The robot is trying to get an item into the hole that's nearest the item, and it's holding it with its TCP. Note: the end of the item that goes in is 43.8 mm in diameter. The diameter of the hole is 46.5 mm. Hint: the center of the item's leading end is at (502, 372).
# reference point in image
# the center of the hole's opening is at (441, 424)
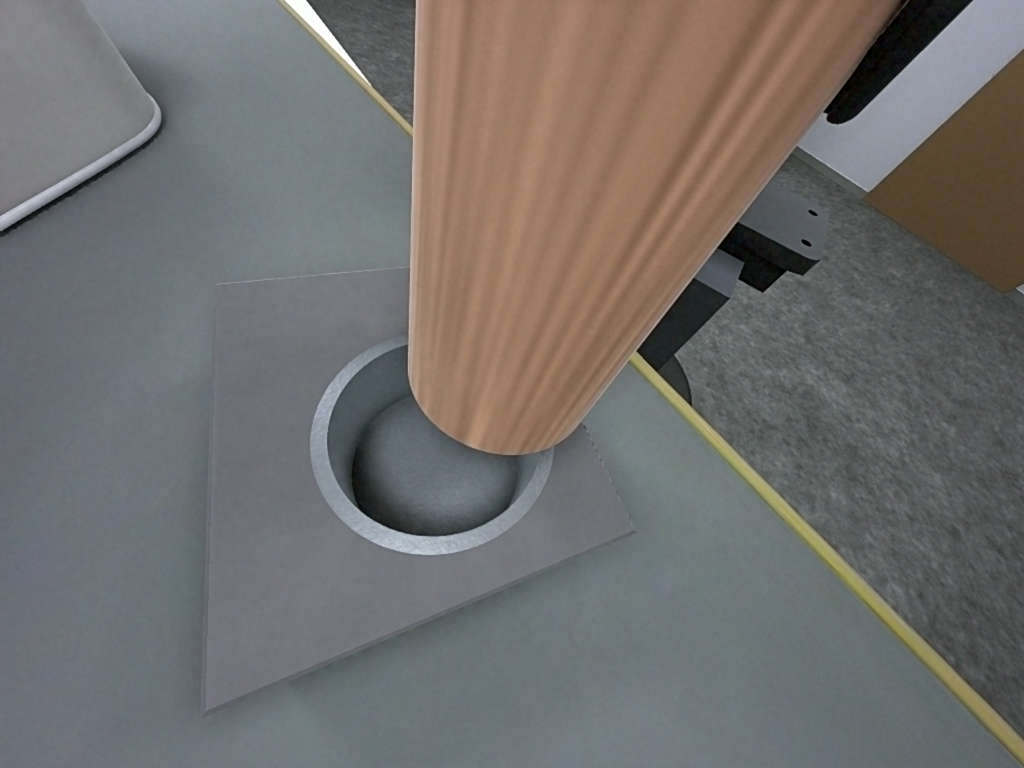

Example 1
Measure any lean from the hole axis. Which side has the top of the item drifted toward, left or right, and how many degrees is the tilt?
Right, 2°
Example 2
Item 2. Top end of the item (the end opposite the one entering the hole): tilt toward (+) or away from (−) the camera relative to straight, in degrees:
-6°
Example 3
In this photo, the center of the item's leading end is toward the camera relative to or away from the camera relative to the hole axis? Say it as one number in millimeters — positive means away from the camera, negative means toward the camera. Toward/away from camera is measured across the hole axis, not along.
15.0
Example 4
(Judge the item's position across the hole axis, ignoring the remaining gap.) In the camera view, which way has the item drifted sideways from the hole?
To the right
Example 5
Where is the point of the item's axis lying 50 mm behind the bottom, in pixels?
(584, 140)
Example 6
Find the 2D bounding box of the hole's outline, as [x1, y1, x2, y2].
[327, 341, 541, 536]
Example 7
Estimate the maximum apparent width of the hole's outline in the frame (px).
215 px
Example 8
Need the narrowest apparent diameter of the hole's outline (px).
195 px
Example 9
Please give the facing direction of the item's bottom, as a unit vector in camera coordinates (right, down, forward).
[-0.24, 0.59, 0.77]
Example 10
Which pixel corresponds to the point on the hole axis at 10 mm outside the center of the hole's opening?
(442, 403)
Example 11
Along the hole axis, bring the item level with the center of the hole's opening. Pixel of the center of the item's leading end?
(499, 378)
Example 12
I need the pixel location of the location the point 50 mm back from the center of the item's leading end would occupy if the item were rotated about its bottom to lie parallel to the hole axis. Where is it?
(569, 153)
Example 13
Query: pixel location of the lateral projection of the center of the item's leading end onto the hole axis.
(441, 418)
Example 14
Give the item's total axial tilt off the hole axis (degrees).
6°
